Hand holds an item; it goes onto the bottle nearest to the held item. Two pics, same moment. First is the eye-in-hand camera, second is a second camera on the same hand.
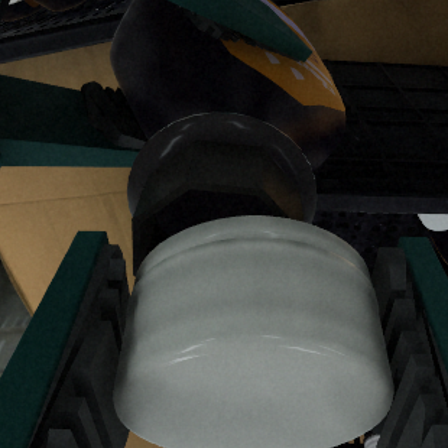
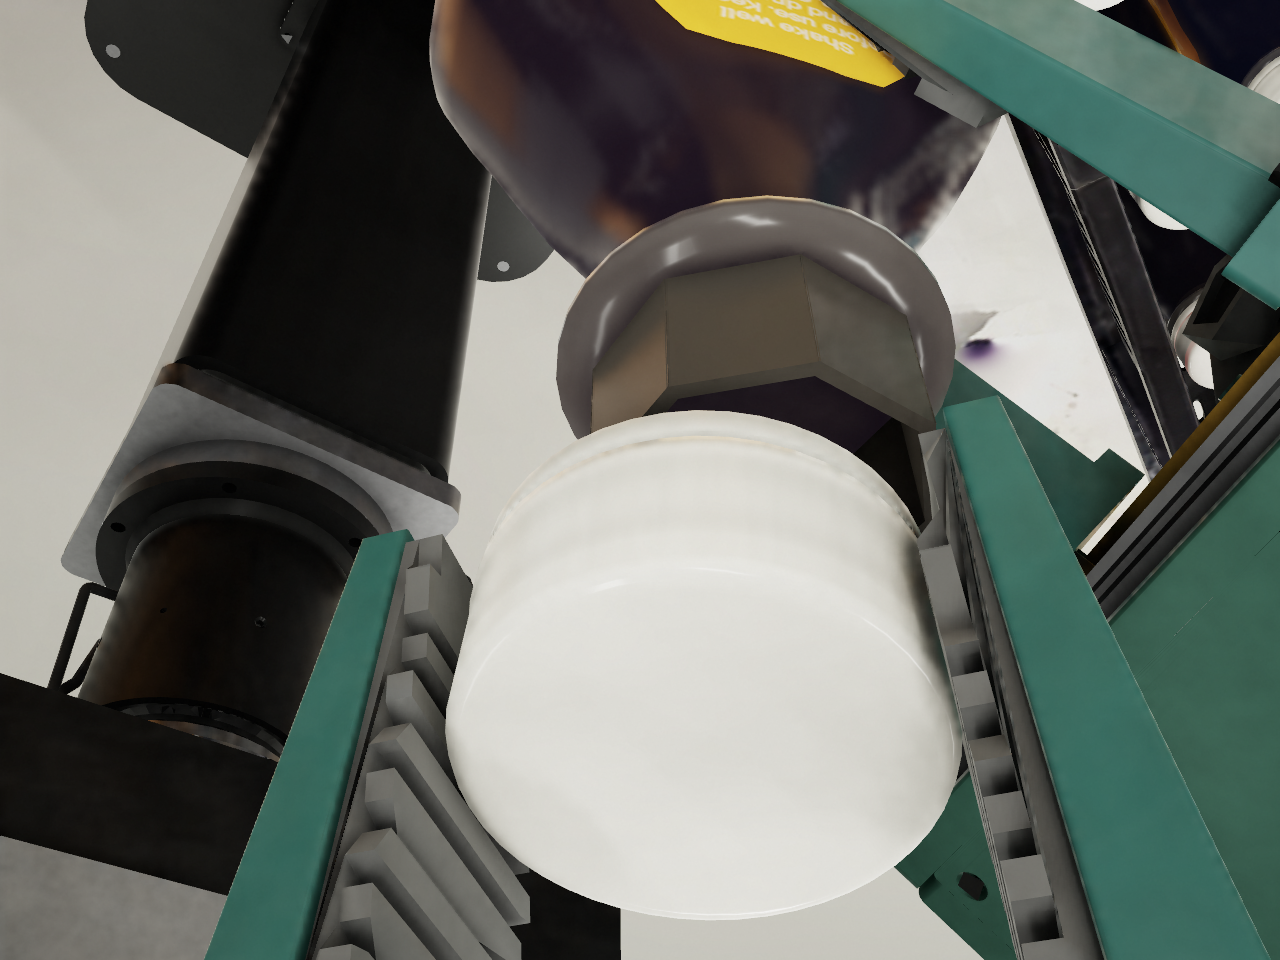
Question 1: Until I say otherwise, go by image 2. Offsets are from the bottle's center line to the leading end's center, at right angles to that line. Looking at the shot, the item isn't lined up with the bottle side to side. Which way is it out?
Left
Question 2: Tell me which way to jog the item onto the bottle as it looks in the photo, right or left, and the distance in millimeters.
Right, 6.1 millimeters
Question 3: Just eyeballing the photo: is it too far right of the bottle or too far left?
It's too far left.
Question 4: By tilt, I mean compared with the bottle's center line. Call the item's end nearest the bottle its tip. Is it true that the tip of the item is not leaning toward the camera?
Yes
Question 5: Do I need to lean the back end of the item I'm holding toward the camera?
No.
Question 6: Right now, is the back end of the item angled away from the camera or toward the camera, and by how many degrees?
Toward the camera, 11 degrees
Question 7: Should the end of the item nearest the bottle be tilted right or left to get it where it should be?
left
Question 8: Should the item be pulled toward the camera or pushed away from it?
pulled
